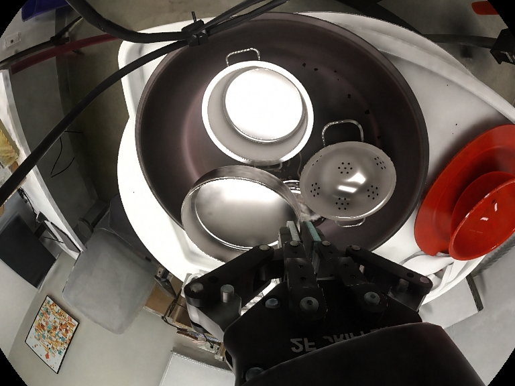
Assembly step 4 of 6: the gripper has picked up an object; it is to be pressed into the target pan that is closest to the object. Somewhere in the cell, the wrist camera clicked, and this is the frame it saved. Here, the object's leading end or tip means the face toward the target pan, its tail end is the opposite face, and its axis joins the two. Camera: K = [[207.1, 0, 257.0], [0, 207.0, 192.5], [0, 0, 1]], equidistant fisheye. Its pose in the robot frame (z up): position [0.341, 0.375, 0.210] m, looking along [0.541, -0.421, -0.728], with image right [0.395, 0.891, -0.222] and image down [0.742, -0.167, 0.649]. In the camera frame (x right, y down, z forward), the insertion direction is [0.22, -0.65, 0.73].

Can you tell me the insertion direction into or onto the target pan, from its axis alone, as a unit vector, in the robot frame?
[0.00, 0.00, -1.00]
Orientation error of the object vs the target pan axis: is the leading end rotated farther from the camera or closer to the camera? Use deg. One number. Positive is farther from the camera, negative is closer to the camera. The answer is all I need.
8.3
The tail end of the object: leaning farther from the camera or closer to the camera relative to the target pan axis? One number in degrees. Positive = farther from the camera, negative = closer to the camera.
-8.3
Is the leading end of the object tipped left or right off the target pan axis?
left
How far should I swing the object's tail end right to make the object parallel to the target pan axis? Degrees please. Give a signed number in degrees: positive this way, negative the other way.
-4.5
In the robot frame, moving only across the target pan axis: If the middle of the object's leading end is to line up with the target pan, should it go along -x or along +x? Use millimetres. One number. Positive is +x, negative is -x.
7.5
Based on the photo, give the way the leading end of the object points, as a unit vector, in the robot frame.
[0.07, -0.15, -0.99]
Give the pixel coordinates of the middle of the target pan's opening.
[268, 192]
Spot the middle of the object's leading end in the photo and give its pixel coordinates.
[243, 214]
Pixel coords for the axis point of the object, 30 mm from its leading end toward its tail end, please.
[236, 239]
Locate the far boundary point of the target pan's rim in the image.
[243, 260]
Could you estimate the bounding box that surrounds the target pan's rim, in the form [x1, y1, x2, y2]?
[139, 19, 424, 269]
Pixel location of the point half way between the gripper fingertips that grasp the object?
[296, 232]
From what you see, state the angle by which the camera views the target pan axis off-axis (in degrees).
42.2°
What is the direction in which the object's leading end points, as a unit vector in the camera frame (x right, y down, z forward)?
[0.11, -0.56, 0.82]
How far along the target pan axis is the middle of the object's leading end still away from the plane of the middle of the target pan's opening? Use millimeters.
34.1 mm
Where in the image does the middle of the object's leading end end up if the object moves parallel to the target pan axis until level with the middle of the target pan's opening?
[252, 189]
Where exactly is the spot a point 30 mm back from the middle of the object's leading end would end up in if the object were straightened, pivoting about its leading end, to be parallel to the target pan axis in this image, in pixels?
[232, 242]
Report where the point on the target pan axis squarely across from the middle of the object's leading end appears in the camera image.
[261, 218]
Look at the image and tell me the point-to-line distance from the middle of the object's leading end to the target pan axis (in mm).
16.1 mm
